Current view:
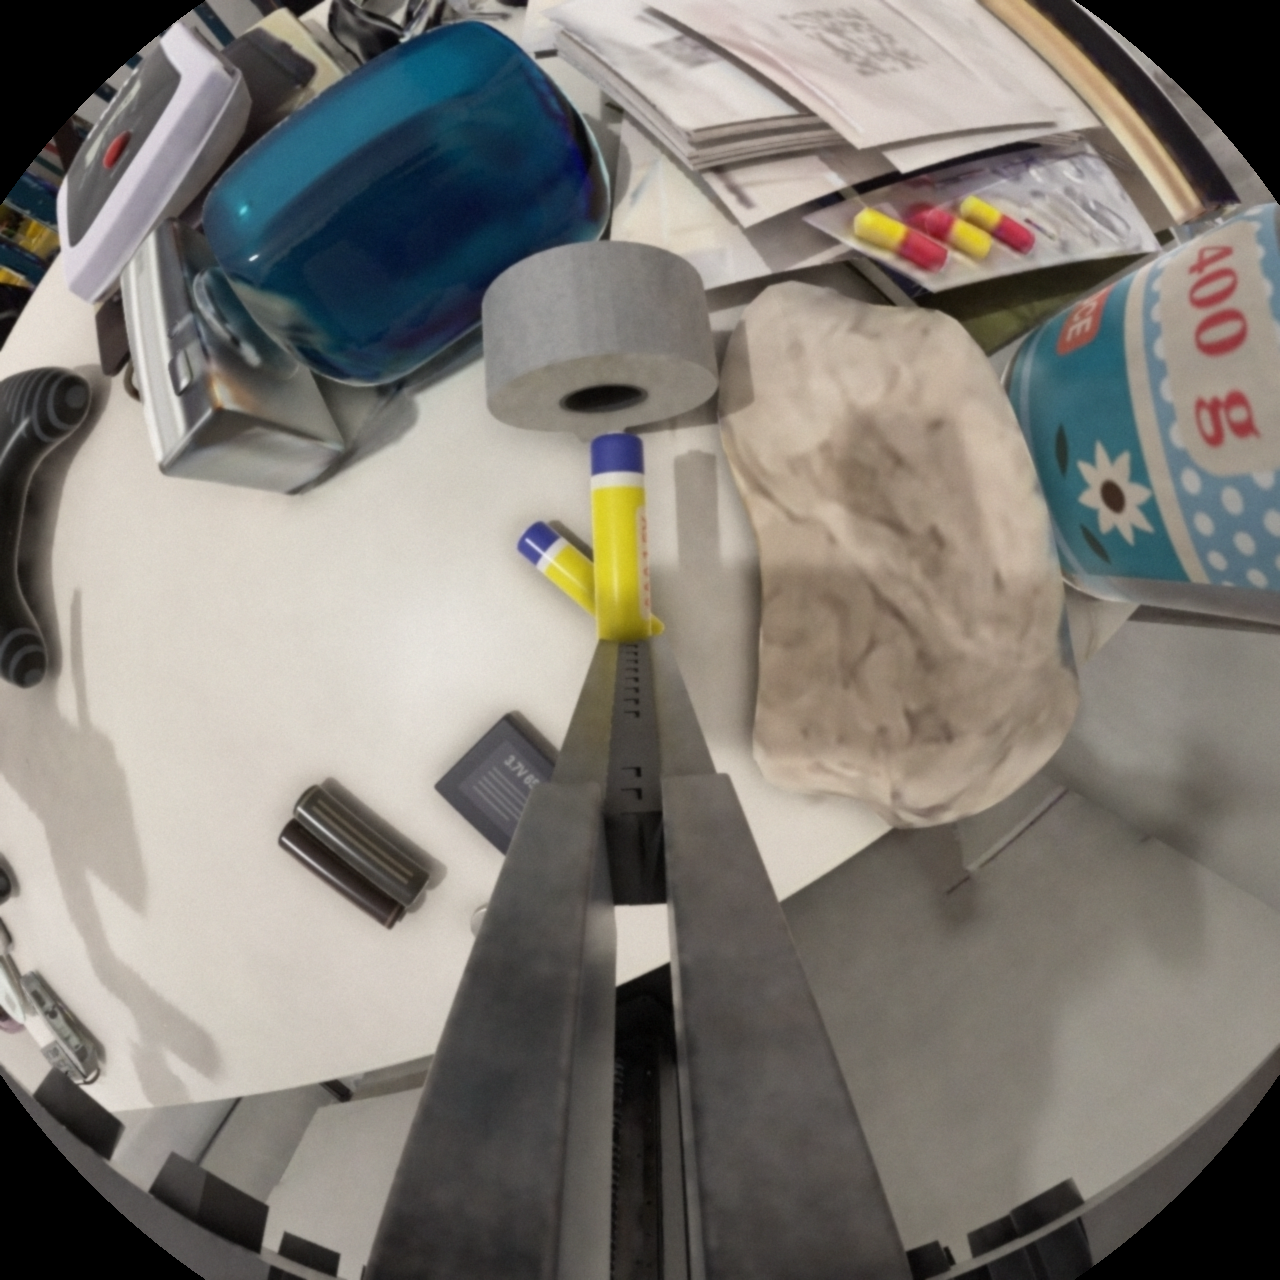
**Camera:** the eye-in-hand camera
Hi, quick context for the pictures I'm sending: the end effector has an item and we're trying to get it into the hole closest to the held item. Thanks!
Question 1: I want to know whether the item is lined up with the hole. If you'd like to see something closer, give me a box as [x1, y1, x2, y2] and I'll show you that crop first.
[470, 310, 780, 620]
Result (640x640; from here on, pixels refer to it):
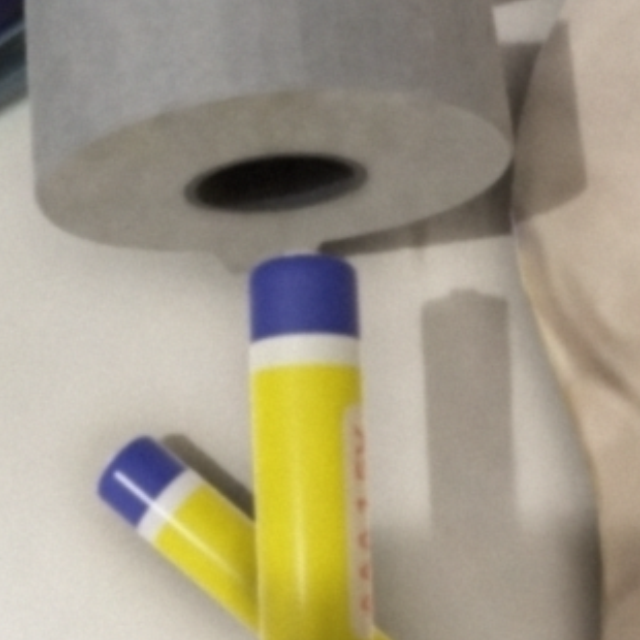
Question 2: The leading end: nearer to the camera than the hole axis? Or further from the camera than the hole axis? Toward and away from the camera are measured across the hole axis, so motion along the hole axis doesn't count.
nearer
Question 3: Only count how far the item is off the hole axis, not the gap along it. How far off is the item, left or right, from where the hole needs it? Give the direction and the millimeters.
1.8 mm right
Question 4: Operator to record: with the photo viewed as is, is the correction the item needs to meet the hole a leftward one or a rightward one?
Leftward
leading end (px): (302, 253)
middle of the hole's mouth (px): (275, 185)
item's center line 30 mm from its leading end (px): (314, 573)
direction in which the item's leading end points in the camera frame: [-0.04, -0.99, -0.11]
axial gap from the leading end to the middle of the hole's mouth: 9.0 mm
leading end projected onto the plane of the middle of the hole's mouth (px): (292, 165)
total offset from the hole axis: 5.6 mm
